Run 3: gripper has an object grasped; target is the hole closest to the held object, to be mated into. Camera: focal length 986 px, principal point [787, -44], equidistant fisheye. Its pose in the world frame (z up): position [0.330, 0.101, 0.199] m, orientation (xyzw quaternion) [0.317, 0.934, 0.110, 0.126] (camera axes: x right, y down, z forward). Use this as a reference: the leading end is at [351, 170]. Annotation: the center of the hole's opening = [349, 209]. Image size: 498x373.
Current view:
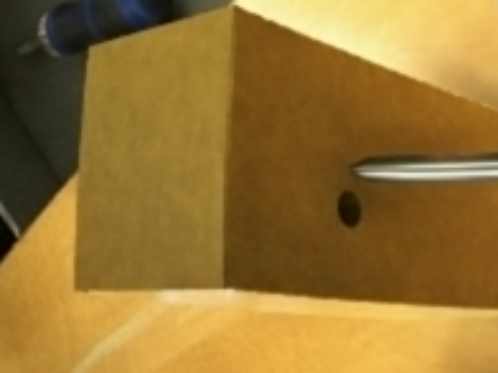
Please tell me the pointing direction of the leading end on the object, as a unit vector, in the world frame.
[0.87, -0.48, 0.06]
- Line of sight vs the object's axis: 55°

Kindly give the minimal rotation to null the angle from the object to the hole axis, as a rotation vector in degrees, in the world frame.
[1, 3, 6]
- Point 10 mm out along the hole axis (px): [392, 204]

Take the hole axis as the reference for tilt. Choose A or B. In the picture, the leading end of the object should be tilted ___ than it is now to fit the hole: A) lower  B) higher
A

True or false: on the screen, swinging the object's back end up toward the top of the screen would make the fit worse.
False

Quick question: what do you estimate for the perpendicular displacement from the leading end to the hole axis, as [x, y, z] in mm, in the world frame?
[2.4, 5.6, 3.0]
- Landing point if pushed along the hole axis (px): [344, 171]
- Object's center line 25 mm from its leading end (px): [473, 163]
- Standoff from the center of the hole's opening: 1.5 mm
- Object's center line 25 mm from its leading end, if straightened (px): [464, 153]

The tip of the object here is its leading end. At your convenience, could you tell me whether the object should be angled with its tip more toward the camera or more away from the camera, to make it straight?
Away

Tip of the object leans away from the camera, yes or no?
No
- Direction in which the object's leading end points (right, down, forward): [-0.98, 0.13, 0.15]
